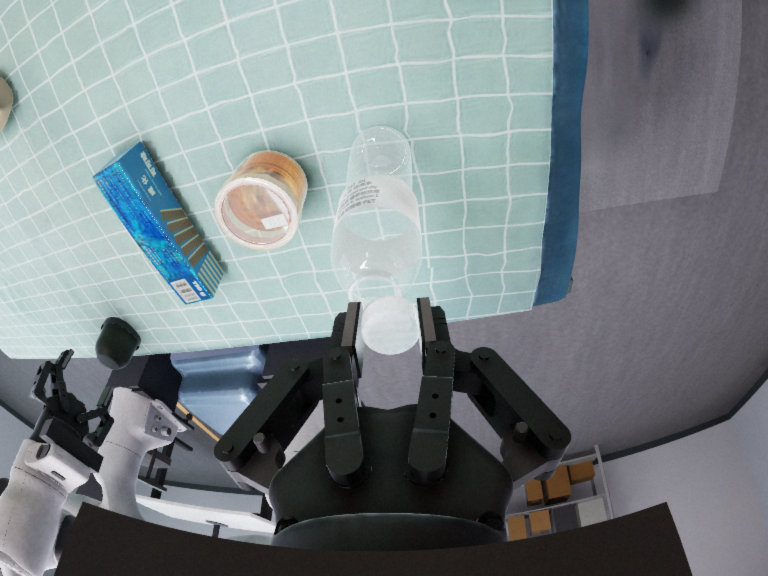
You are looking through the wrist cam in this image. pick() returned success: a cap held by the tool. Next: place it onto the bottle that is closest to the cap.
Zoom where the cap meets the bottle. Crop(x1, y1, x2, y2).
crop(320, 250, 450, 380)
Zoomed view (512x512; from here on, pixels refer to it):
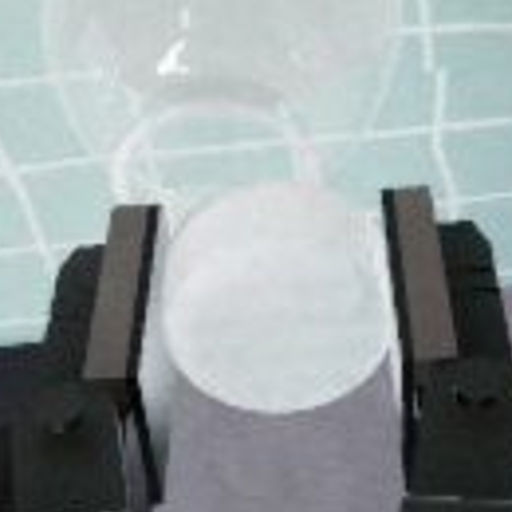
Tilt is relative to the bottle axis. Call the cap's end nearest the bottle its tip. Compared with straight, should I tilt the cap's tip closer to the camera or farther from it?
Closer to the camera.
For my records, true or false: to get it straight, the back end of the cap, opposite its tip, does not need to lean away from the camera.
False
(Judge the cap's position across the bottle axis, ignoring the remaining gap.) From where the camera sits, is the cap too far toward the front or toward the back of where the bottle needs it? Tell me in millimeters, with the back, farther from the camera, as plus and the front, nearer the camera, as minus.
-2.0 mm
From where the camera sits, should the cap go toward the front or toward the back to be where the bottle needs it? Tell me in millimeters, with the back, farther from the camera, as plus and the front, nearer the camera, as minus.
+2.0 mm
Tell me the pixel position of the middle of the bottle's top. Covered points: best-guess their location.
(212, 249)
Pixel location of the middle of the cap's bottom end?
(276, 267)
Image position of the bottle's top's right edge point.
(306, 250)
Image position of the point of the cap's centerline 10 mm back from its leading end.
(277, 314)
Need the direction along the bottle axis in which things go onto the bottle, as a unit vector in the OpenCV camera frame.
[0.01, -0.71, 0.71]
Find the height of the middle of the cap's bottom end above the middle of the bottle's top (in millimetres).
4.8 mm
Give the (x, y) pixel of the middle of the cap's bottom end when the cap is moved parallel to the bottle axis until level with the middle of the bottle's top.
(276, 241)
